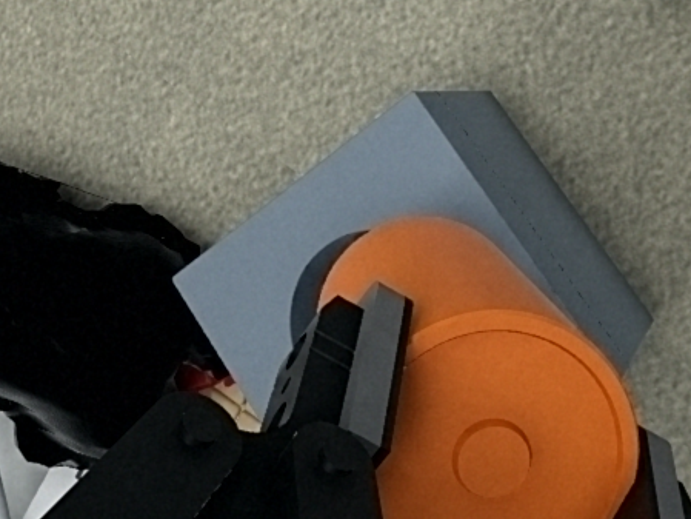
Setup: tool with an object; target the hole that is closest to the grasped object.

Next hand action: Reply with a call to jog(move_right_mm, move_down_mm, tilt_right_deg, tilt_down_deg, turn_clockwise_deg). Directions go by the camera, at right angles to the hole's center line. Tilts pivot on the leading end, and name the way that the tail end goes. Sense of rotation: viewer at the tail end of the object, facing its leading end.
jog(-22.5, 10.9, -26, -4, 0)
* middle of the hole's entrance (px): [378, 328]
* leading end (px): [420, 318]
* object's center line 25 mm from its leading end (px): [437, 352]
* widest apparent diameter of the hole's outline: 199 px
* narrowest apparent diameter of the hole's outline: 179 px
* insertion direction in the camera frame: [0.33, -0.01, 0.94]
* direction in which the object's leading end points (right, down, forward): [-0.12, -0.08, 0.99]
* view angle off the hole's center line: 23.9 deg
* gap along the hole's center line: 33 mm
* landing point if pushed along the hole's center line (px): [459, 293]
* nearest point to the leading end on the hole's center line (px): [331, 357]
